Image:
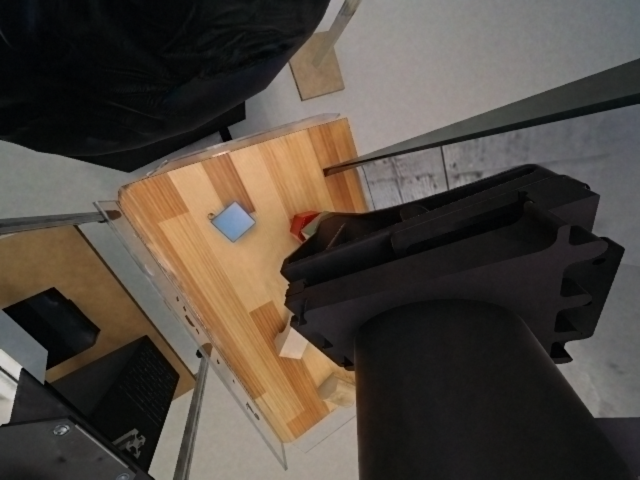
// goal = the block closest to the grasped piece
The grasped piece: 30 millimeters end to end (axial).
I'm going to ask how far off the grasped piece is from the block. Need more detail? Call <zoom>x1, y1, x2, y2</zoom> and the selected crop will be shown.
<zoom>250, 180, 360, 290</zoom>
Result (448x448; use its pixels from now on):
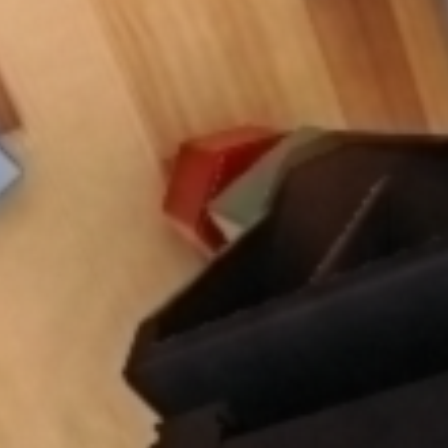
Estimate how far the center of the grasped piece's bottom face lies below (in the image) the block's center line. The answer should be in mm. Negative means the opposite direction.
-0.1
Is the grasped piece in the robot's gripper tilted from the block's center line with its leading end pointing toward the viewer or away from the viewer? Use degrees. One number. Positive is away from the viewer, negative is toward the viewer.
-10
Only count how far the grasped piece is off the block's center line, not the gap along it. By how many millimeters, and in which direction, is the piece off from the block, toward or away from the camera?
10.7 mm toward the camera
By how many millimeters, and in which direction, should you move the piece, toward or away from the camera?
10.7 mm away from the camera
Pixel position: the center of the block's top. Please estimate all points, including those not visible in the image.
(273, 210)
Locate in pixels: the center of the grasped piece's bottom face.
(286, 214)
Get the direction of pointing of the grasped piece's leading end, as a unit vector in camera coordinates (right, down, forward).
[-0.51, -0.24, 0.83]
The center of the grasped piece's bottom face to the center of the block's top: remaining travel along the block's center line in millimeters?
Unclear at this size: probably 25 to 47 mm. A closer look would help.
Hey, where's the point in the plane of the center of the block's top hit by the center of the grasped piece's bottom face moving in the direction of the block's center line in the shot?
(237, 195)
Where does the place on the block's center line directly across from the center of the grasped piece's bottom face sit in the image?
(327, 230)
